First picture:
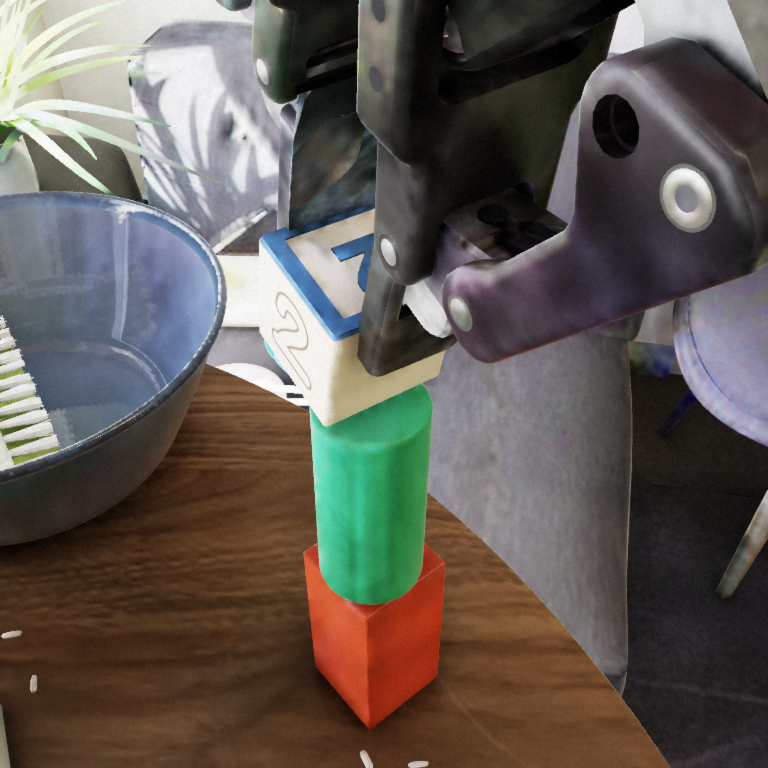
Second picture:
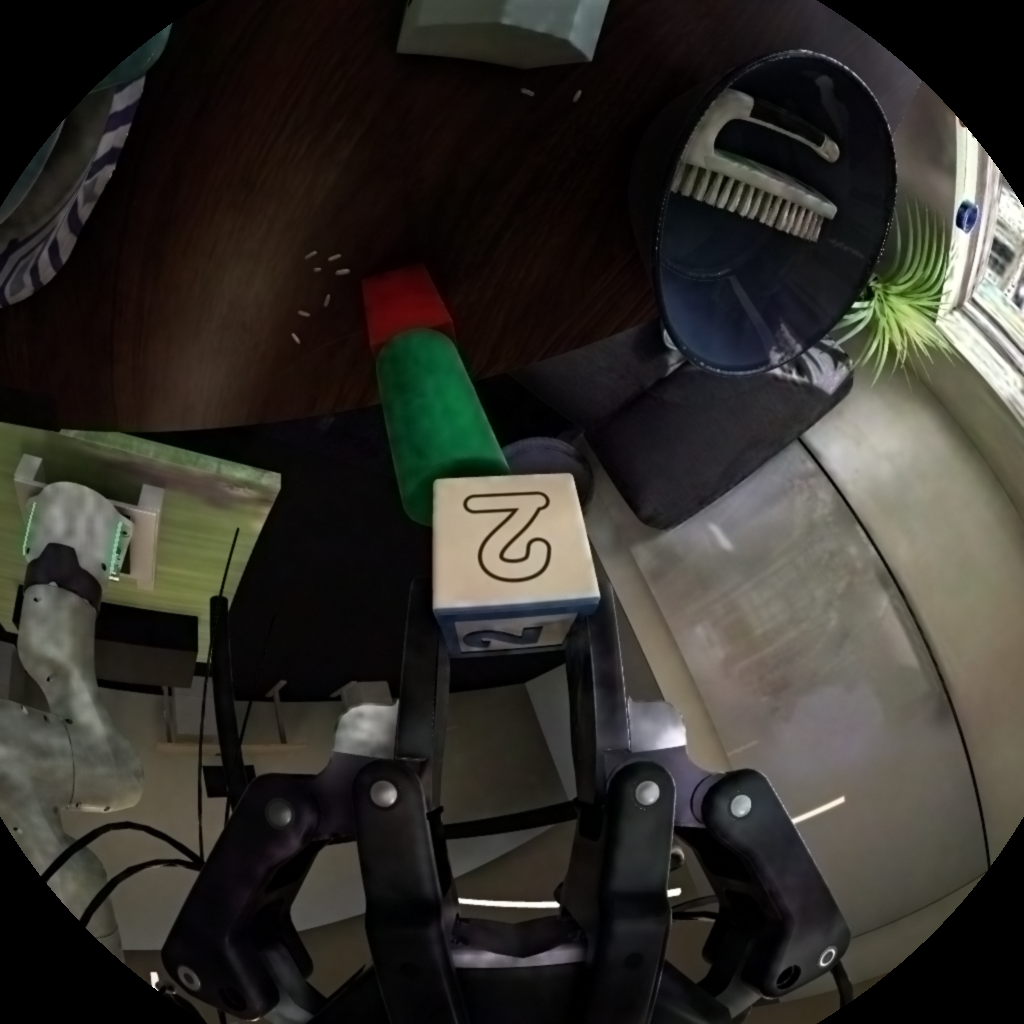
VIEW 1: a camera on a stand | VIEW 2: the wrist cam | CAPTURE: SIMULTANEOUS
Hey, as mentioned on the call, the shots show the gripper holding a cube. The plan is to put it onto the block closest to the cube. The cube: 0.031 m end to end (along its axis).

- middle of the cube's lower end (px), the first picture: (348, 354)
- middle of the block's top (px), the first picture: (371, 401)
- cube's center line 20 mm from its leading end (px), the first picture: (356, 296)
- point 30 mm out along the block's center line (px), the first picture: (368, 296)
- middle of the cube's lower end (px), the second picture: (501, 514)
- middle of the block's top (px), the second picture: (459, 496)
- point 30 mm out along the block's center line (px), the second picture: (496, 602)
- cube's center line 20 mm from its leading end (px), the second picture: (509, 588)
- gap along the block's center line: 9 mm
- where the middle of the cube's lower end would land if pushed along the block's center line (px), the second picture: (491, 487)
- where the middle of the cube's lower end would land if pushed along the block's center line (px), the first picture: (349, 382)

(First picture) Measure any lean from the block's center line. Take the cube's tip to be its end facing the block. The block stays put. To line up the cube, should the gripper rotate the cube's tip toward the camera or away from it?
Rotate the tip 12° toward the camera.

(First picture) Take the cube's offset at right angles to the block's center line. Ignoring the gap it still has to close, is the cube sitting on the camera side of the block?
No

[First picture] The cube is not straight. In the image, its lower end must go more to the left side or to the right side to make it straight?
right

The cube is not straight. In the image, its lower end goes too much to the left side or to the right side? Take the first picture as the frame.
left
